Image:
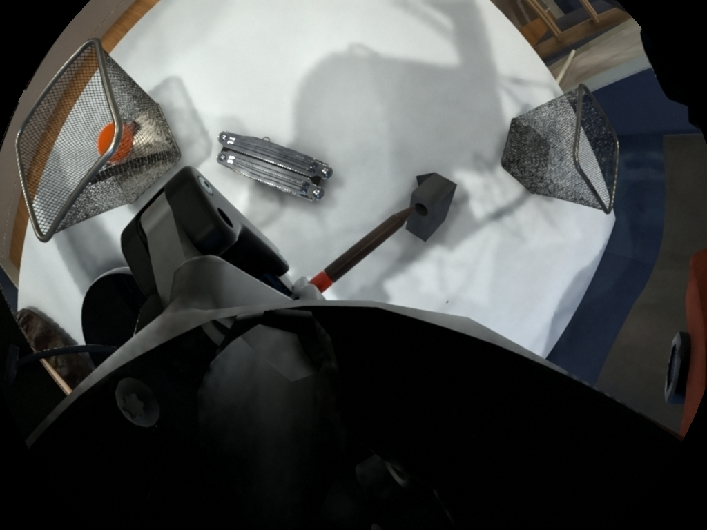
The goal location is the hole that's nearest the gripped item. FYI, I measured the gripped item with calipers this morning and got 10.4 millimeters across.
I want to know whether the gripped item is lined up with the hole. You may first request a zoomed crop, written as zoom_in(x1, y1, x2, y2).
zoom_in(350, 150, 450, 250)
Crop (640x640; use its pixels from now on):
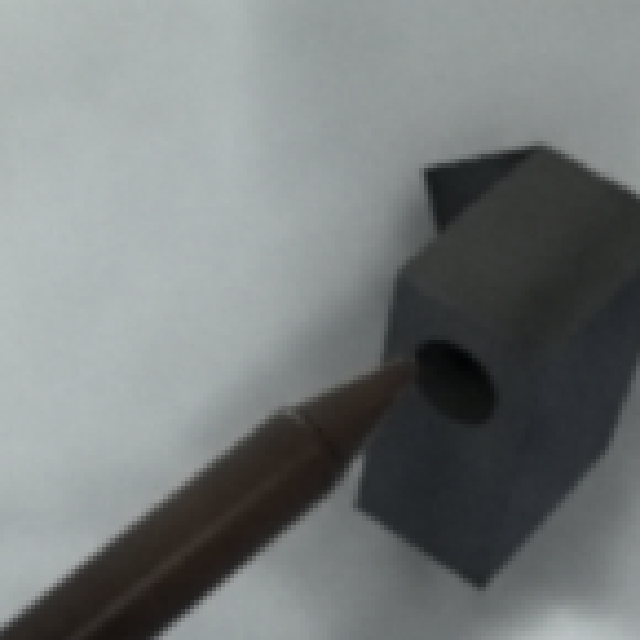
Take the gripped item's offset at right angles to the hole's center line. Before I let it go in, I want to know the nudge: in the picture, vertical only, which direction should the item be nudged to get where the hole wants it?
Down
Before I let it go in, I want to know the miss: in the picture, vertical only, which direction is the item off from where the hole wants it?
Up
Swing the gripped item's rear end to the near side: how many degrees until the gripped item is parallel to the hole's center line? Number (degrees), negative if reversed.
9
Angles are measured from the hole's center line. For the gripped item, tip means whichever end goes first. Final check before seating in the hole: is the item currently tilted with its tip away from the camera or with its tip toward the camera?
It is tilted with its tip 9° toward the camera.
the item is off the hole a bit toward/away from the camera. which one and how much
toward, 10.0 mm
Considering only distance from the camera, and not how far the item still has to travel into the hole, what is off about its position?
It is too close to the camera
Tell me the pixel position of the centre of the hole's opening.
(454,383)
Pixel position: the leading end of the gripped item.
(412,362)
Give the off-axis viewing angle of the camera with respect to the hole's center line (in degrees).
50°
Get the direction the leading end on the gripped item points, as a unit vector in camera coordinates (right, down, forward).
[0.75, -0.62, 0.21]
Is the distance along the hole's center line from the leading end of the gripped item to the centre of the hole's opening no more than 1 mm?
No
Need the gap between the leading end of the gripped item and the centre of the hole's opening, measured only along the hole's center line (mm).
10.8 mm
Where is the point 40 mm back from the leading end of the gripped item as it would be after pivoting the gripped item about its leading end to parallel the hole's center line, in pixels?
(170,589)
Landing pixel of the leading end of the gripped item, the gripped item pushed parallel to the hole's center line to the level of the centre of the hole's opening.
(466,311)
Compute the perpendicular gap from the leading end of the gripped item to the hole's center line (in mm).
11.1 mm
